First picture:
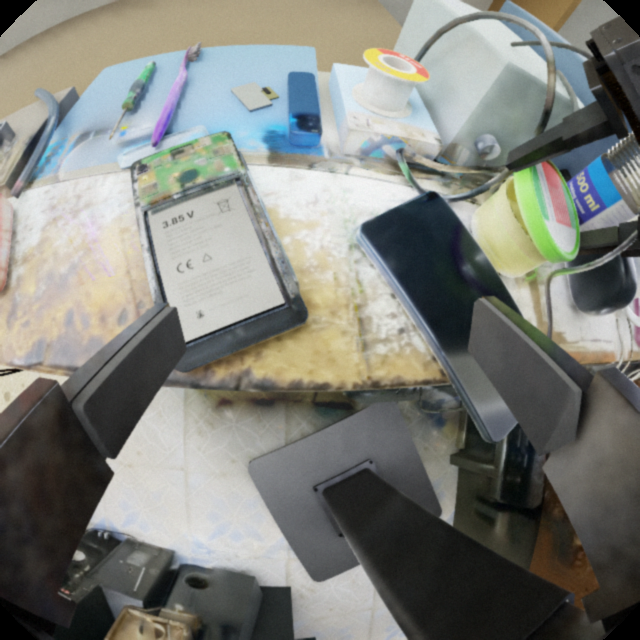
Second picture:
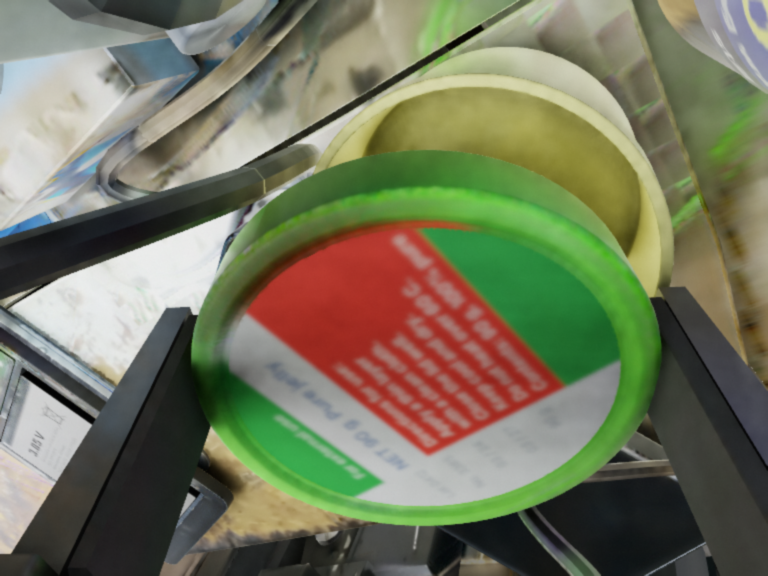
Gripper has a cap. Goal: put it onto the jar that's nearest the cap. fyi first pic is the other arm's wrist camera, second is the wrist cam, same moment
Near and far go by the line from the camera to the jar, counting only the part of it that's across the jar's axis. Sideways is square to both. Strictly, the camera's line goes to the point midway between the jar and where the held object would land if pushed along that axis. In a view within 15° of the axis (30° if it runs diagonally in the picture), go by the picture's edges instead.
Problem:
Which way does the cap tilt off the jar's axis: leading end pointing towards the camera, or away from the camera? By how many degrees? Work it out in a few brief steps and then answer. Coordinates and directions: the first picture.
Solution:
Leading end at (544, 209)
10 mm back along its center line: (556, 205)
If it were straight, that would be at (554, 201)
The difference has a component of 0.2 px away from the camera
At about 0.58 px/mm, that's 0.2 / 0.58 = 0.3 mm
Its back end leans asin(0.3 / 10) = 2° that way, so its leading end points towards the camera
Final answer: towards, 2°

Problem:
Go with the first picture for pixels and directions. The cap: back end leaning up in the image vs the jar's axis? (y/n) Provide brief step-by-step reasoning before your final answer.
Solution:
Leading end at (544, 209)
10 mm back along its center line: (556, 205)
If it were straight, that would be at (554, 201)
The difference has a component of 4.4 px down in the image
At about 1.62 px/mm, that's 4.4 / 1.62 = 2.7 mm
Its back end leans asin(2.7 / 10) = 16° that way, so its leading end points up in the image
Final answer: no

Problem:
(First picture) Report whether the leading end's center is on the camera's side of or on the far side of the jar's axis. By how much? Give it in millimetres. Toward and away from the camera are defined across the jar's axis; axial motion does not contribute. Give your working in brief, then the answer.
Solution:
The first picture: leading end at (544, 209), jar at (539, 213)
The second picture: leading end at (419, 348), jar at (468, 268)
Let g be the gap along the axis, d the offset away from the first picture's camera, and s the offset downward in the first picture
s ≈ -0.6 mm
In the first picture it looks 4.8 mm out along the axis: 0.88 g + 0.47 d = 4.8
In the second picture it looks 15.6 mm out along the axis: 0.48 g - 0.85 d + 0.21 s = 15.6
Solving: g = 11.8 mm, d = -11.8 mm
Final answer: camera's side, 11.8 mm

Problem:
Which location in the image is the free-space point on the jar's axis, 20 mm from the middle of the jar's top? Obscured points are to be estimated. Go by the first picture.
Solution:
(558, 199)

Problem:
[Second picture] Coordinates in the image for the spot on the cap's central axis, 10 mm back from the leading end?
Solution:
(421, 391)

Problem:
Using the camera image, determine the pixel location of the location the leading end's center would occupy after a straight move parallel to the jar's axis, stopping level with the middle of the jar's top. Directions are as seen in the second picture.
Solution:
(434, 313)

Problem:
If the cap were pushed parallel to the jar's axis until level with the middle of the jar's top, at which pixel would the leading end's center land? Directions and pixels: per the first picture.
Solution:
(532, 217)

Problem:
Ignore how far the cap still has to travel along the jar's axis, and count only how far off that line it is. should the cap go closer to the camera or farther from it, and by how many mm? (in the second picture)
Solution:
closer to the camera, 11.5 mm
